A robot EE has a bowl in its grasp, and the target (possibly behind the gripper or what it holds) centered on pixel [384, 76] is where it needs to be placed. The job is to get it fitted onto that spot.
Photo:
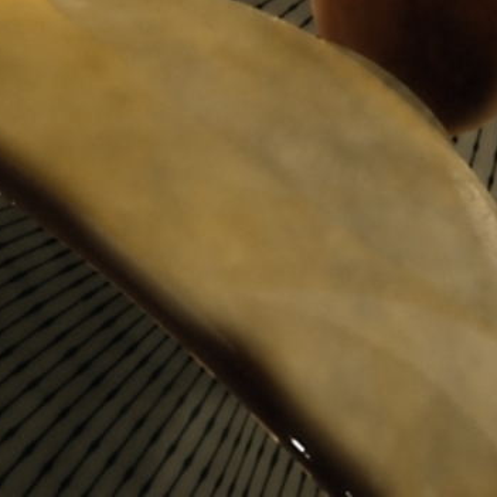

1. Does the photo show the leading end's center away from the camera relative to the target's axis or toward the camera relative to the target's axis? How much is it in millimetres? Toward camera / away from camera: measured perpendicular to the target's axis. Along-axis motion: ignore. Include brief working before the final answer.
Leading end at (332,158), target at (384,76)
Gap along the axis ≈ 15.7 mm
Pushed straight on, it lands at (373,84)
Its miss has a component of 12.3 px away from the camera
Scale that way ≈ 3.56 px/mm
Offset = 12.3 / 3.56 = 3.5 mm
Answer: away, 3.5 mm
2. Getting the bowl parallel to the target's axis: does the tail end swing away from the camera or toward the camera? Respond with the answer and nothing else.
away
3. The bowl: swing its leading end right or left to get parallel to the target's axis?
left
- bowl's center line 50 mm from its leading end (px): (133,436)
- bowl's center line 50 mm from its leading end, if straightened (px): (156,478)
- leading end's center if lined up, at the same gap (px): (343,151)
